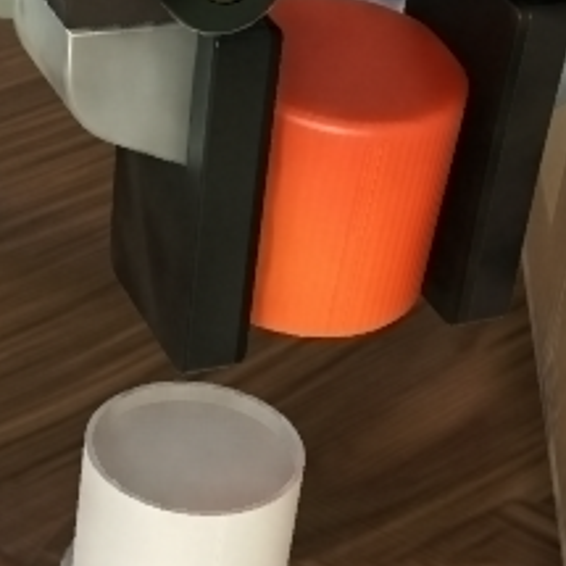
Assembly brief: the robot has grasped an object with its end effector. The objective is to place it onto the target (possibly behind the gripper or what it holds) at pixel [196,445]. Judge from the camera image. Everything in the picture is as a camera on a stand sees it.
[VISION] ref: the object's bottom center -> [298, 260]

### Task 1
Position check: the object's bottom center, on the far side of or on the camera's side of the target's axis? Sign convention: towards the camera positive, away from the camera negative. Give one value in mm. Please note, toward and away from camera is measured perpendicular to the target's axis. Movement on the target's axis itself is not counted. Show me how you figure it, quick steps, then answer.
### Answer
Bottom at [298, 260], target at [196, 445]
Gap along the axis ≈ 18.5 mm
Pushed straight on, it lands at [276, 398]
Its miss has a component of 57.7 px away from the camera
Scale that way ≈ 5.35 px/mm
Offset = 57.7 / 5.35 = 10.8 mm
=> -10.8
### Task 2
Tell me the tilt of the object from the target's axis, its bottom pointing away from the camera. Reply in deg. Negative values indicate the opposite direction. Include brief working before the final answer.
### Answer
If it were straight, the object would be seen about 59° from end-on
It's seen about 55° from end-on
Its upper end leans 59 - 55 = 4° towards the camera, so its bottom points away from the camera
=> 4
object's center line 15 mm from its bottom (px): [322, 142]
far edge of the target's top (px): [207, 382]
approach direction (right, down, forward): [-0.17, 0.81, 0.57]
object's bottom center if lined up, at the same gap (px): [215, 302]
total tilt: 5°
